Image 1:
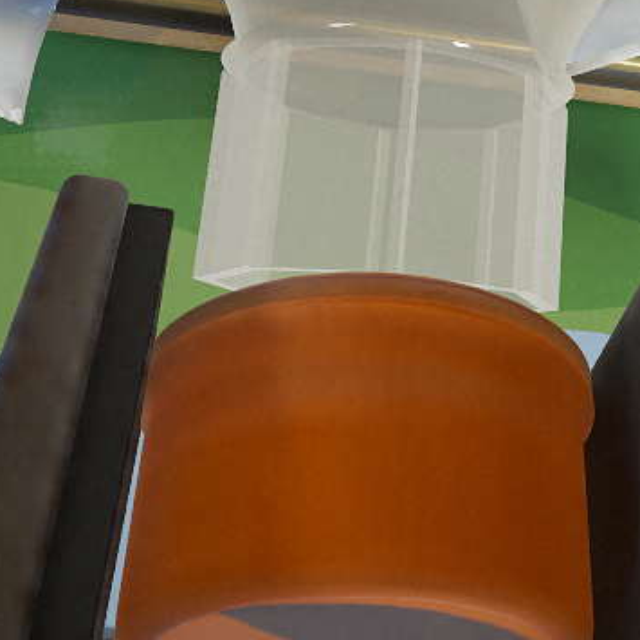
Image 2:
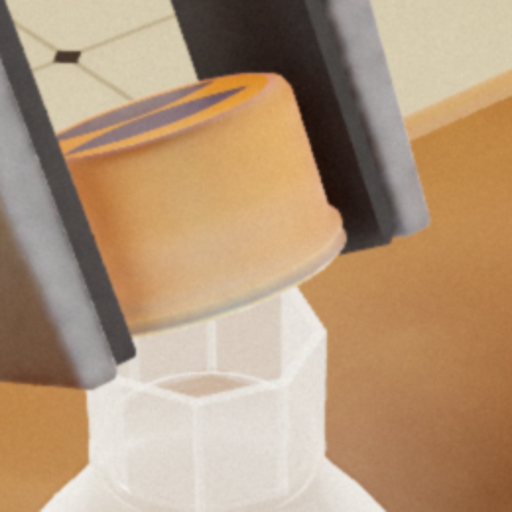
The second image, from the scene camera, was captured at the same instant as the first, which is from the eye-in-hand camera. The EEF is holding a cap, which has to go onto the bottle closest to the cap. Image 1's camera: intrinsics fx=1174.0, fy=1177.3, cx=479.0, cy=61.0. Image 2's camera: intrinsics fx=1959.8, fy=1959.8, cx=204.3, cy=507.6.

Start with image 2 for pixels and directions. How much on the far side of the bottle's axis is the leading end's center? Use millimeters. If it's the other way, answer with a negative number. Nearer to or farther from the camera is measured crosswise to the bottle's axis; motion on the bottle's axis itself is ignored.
-0.4
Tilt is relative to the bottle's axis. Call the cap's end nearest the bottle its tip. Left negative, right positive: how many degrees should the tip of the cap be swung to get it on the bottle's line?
-14.9°
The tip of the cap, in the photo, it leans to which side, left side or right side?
right
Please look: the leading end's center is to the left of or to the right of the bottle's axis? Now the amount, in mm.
Right, 0.4 mm
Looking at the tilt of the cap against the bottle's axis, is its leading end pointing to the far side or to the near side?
Near side
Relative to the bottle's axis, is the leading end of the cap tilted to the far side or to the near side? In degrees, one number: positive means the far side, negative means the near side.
-19.7
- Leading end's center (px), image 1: (369,385)
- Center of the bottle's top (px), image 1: (378,296)
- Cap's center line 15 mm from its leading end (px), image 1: (359,589)
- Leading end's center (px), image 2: (204,283)
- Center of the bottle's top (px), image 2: (202,328)
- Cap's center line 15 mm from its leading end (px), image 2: (164,157)
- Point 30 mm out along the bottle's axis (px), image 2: (193,100)
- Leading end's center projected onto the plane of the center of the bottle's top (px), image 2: (206,330)
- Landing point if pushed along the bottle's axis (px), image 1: (378,297)
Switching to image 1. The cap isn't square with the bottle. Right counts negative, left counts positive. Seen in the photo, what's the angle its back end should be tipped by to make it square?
2.5°
